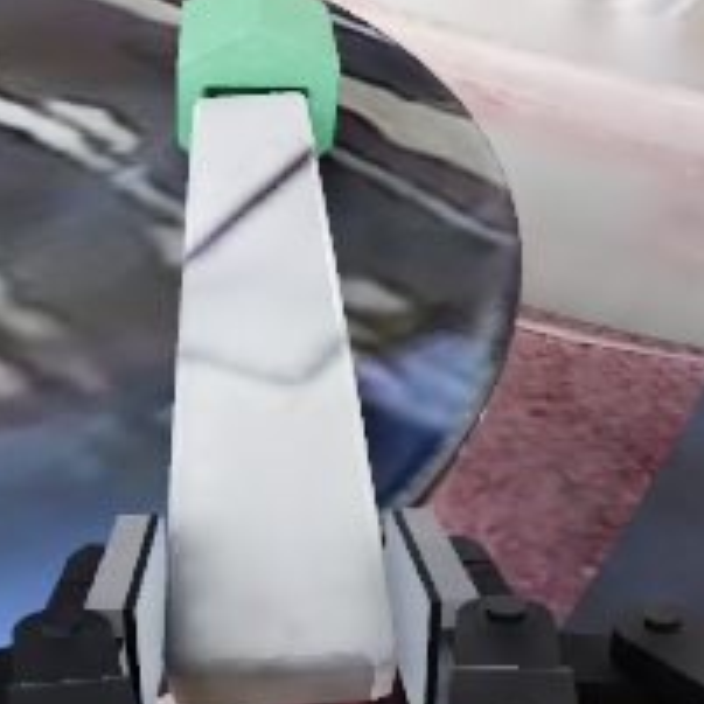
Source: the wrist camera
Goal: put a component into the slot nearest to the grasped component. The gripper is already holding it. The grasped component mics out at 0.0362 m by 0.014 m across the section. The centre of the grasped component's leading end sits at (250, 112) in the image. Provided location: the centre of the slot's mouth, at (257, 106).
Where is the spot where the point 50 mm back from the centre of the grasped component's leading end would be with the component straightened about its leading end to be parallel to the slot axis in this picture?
(254, 199)
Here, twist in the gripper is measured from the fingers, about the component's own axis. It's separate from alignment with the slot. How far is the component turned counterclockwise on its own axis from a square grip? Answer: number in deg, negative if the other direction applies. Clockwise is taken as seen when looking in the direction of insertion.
3
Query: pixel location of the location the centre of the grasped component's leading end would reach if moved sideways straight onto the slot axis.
(257, 112)
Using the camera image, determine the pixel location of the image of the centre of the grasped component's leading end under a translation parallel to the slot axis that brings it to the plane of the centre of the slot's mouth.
(250, 106)
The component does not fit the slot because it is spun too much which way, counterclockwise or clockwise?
counterclockwise
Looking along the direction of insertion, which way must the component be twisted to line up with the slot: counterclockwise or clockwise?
clockwise
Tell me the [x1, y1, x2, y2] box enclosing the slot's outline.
[200, 85, 315, 127]
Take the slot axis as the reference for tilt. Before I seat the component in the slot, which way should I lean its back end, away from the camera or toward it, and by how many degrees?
Away from the camera, by 6 degrees.
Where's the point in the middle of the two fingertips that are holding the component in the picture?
(277, 582)
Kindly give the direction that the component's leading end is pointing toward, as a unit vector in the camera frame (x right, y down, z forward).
[-0.04, -0.58, 0.82]
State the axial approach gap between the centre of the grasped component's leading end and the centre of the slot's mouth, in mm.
3.6 mm
